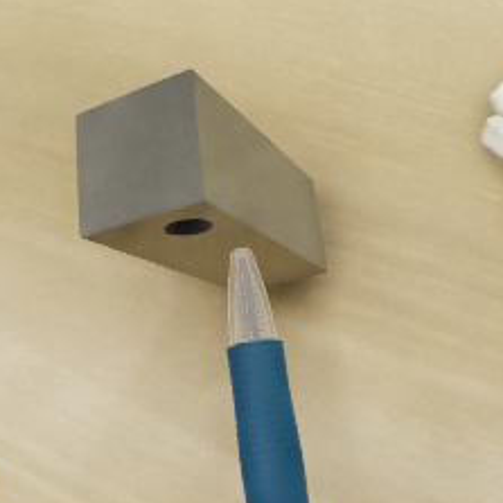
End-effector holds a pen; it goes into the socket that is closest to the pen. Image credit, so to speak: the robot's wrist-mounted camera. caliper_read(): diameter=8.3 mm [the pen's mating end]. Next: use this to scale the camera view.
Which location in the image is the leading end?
(240, 250)
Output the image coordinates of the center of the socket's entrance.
(188, 227)
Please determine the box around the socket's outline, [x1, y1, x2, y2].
[164, 218, 212, 235]
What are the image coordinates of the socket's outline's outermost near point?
(186, 219)
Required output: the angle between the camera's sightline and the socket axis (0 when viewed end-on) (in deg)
71°
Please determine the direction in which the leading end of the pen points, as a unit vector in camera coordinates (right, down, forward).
[-0.15, -0.96, 0.23]
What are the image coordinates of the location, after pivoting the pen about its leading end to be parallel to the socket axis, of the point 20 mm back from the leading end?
(253, 353)
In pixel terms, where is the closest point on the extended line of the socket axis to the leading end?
(191, 251)
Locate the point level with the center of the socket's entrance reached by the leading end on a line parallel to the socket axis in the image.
(237, 227)
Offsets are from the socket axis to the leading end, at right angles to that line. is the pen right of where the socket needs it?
yes
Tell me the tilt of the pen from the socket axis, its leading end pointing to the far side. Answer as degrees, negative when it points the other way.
-1
